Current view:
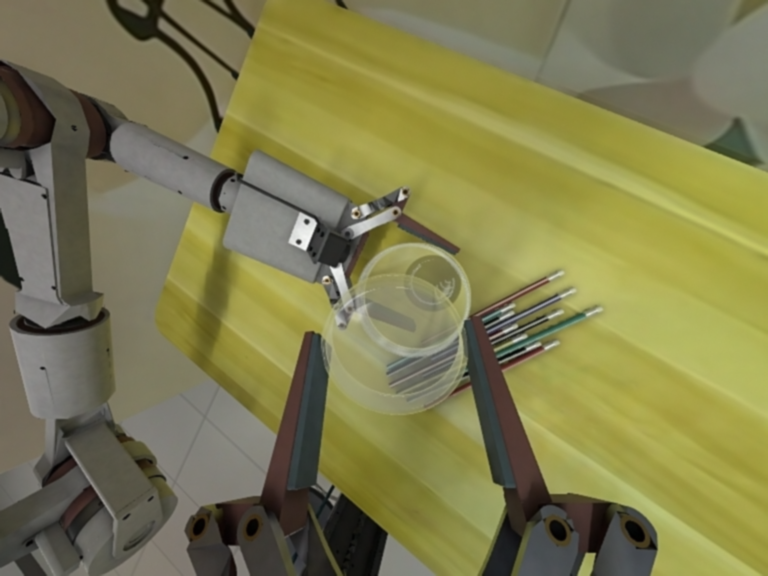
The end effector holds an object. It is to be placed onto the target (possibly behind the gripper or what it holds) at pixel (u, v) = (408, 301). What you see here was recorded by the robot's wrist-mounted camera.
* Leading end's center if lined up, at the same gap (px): [404, 304]
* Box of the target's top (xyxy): [354, 242, 470, 357]
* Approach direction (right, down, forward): [0.27, -0.08, 0.96]
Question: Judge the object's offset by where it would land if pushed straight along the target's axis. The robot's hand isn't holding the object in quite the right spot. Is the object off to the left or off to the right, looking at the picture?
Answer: It's off to the left.
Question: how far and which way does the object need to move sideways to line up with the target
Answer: 5.7 mm right
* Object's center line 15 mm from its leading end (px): [392, 353]
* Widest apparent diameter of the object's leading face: 134 px
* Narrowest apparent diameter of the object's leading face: 123 px
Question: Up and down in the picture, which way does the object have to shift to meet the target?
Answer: Up
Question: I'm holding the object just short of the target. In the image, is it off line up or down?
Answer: down
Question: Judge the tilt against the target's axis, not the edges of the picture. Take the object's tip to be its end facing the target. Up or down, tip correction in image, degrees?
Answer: Down 9°
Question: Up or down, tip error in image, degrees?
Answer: Up 9°
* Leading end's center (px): [394, 339]
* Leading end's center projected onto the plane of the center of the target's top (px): [398, 333]
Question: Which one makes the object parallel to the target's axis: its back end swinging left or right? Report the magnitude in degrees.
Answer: Left, 10°
